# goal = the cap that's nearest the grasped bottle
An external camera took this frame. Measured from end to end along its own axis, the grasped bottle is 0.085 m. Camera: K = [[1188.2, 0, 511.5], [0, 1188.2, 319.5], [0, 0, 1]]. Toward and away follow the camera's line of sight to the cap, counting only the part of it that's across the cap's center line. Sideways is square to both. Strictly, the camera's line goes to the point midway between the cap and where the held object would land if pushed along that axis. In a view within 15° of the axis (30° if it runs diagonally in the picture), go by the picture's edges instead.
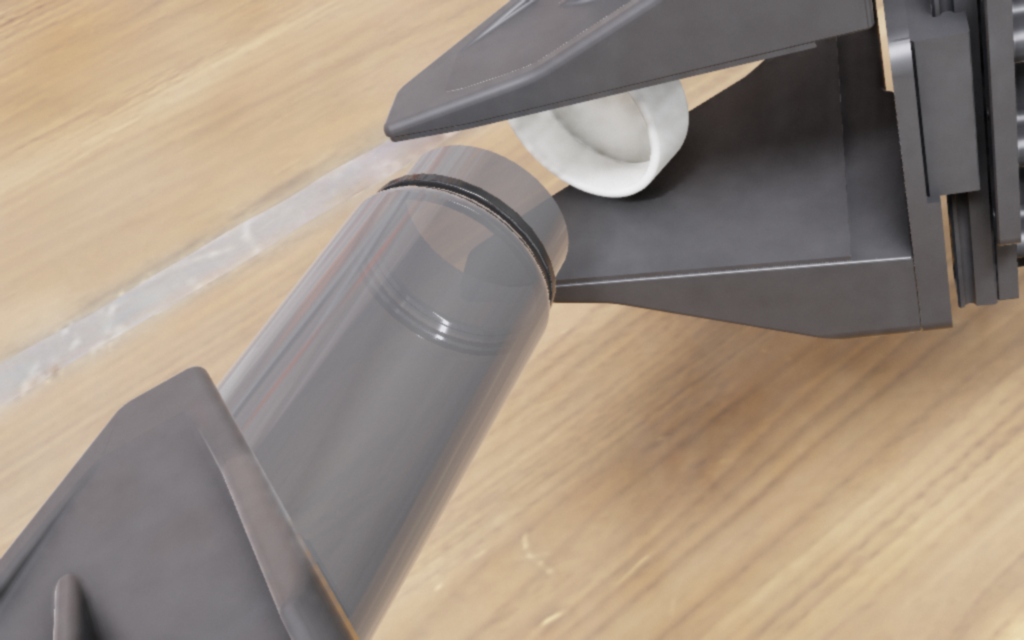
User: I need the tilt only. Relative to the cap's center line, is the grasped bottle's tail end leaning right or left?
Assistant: Right
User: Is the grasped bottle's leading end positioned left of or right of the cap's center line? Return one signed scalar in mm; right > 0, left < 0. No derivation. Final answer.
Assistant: +0.8
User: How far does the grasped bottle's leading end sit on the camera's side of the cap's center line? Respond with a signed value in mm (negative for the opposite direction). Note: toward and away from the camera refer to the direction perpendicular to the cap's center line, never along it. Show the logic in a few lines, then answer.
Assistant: Leading end at [485, 219], cap at [573, 120]
Gap along the axis ≈ 28.5 mm
Pushed straight in, it lands at [580, 120]
Its miss has a component of 4.8 px closer to the camera
Scale that way ≈ 3.36 px/mm
Offset = 4.8 / 3.36 = 1.4 mm
Answer: +1.4
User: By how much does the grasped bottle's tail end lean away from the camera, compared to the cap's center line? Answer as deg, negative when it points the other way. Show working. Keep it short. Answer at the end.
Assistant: If it were straight, the grasped bottle would be seen about 60° from end-on
It's seen about 48° from end-on
Its tail end leans 60 - 48 = 12° closer to the camera, so its leading end points farther from the camera
Answer: -12
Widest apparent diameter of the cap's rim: 179 px
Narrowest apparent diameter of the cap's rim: 108 px
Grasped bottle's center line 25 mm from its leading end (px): [418, 319]
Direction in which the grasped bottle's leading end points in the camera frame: [0.40, -0.67, 0.62]
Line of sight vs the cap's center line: 53°
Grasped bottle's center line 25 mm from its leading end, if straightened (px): [390, 317]
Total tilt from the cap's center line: 14°
